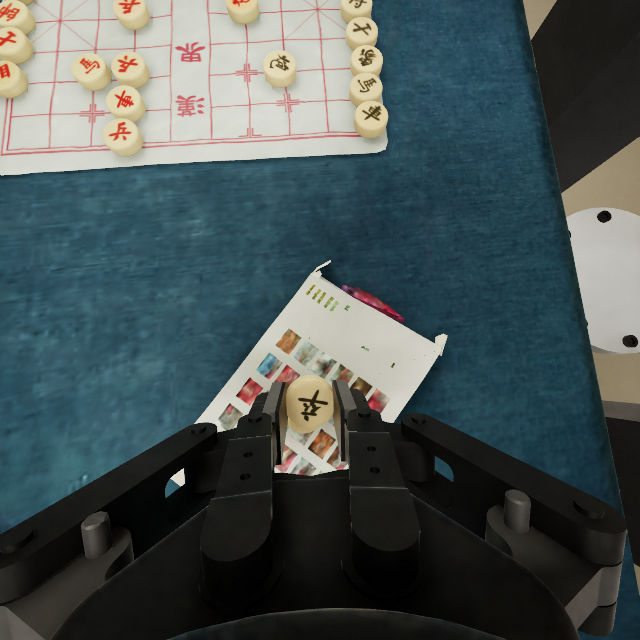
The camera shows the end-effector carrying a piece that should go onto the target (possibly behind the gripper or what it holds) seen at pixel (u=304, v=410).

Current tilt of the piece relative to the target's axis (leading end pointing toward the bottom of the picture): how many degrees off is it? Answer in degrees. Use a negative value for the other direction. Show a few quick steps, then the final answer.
Leading end at (309, 397)
10 mm back along its center line: (310, 405)
If it were straight, that would be at (309, 399)
The difference has a component of 6.3 px toward the bottom of the picture
At about 2.09 px/mm, that's 6.3 / 2.09 = 3.0 mm
Its rear end leans asin(3.0 / 10) = 17° that way, so its leading end points toward the top of the picture
Answer: -17
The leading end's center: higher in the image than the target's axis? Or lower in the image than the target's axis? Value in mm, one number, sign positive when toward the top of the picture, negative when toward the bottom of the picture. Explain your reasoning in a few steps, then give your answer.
Leading end at (309, 397), target at (304, 410)
Gap along the axis ≈ 15.3 mm
Pushed straight on, it lands at (310, 395)
Its miss has a component of 14.8 px toward the top of the picture
Scale that way ≈ 1.81 px/mm
Offset = 14.8 / 1.81 = 8.2 mm
Answer: +8.2
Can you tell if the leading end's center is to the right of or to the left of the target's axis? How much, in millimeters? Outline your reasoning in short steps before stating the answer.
Leading end at (309, 397), target at (304, 410)
Gap along the axis ≈ 15.3 mm
Pushed straight on, it lands at (310, 395)
Its miss has a component of 6.0 px to the right
Scale that way ≈ 1.75 px/mm
Offset = 6.0 / 1.75 = 3.4 mm
Answer: 3.4 mm right
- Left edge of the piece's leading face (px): (285, 397)
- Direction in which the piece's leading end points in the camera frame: [-0.04, -0.13, 0.99]
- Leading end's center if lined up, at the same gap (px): (303, 413)
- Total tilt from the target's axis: 18°
